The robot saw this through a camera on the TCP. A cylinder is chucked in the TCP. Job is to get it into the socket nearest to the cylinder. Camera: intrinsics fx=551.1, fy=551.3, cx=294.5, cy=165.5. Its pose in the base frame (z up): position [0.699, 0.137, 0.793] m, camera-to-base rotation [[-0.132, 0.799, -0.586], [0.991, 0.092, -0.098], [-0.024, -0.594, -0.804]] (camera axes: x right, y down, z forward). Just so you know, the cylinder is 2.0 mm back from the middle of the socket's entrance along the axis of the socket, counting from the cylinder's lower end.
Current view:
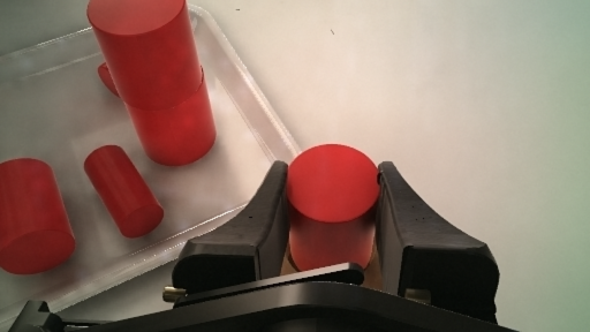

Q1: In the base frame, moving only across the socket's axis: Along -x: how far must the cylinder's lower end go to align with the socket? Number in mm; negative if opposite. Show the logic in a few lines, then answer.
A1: Move right ≈ -0.7 mm, along [-0.04, 1.00, 0.00]
Move farther from the camera ≈ 3.6 mm, along [-1.00, -0.04, 0.00]
x: -0.7 × -0.04 + 3.6 × -1.0 = -3.6 mm
So: 3.6

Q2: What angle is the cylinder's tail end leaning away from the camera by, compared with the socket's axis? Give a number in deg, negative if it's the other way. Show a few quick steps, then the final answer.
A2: Bottom at (330, 246)
30 mm back along its center line: (331, 209)
If it were straight, that would be at (333, 209)
The difference has a component of 0.3 px farther from the camera
At about 2.2 px/mm, that's 0.3 / 2.2 = 0.1 mm
Its tail end leans asin(0.1 / 30) = 0° that way
So: 0

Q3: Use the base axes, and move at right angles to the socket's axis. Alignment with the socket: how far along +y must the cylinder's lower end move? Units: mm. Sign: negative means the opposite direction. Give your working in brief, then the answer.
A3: Move right ≈ -0.7 mm, along [-0.04, 1.00, 0.00]
Move farther from the camera ≈ 3.6 mm, along [-1.00, -0.04, 0.00]
y: -0.7 × 1.0 + 3.6 × -0.04 = -0.8 mm
So: -0.8

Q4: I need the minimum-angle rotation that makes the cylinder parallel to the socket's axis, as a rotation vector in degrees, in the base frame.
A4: [-1, 0, 0]

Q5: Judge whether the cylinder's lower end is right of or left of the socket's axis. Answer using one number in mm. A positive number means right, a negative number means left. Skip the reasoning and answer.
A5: 0.7

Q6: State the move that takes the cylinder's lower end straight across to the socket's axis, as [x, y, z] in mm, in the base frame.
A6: [-3.5, -0.9, 0.0]

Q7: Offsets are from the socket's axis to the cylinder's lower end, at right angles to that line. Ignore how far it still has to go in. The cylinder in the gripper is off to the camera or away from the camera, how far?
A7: To the camera, 3.6 mm.

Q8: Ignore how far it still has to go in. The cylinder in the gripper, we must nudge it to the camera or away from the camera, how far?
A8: Away from the camera, 3.6 mm.

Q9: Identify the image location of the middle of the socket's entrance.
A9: (329, 241)

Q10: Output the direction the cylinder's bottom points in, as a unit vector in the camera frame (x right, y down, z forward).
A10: [0.04, 0.60, 0.80]

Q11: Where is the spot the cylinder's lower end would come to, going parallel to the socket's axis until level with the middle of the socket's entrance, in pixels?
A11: (330, 248)

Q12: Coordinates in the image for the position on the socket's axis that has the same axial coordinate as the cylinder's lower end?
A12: (329, 239)
